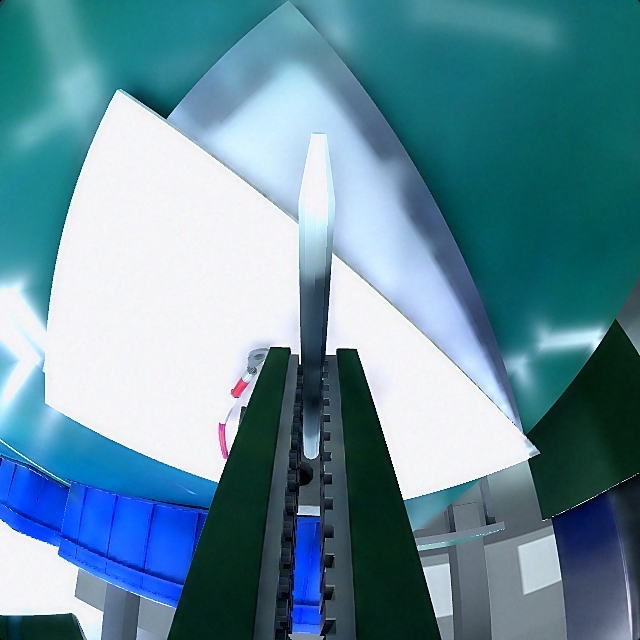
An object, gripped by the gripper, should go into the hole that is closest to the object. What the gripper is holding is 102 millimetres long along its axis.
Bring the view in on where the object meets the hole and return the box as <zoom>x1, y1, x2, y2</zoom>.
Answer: <zoom>250, 420, 350, 520</zoom>
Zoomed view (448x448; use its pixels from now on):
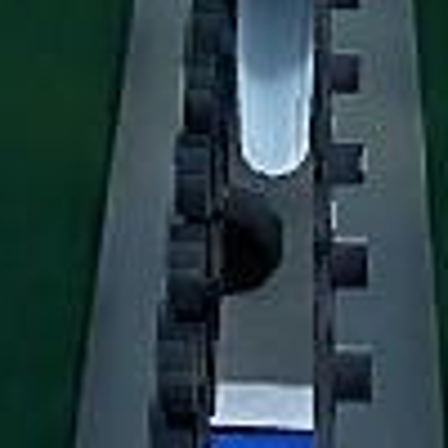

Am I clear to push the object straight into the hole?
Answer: No. Swing the object's tail end 7° to the right, pivoting on its leading end. Move the object 4 mm nearer to the camera. Then slide it straight in.

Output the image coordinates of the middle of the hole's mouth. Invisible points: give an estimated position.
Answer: x=221, y=238

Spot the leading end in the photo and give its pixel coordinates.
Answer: x=274, y=149

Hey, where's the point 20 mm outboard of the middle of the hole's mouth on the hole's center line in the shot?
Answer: x=247, y=166

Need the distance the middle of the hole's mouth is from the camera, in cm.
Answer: 13.0 cm

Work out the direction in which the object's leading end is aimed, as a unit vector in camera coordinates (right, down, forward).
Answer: [-0.03, 0.72, 0.69]

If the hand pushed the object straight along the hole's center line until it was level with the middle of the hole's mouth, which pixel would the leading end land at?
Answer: x=253, y=203

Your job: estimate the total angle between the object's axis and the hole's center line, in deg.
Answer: 7°
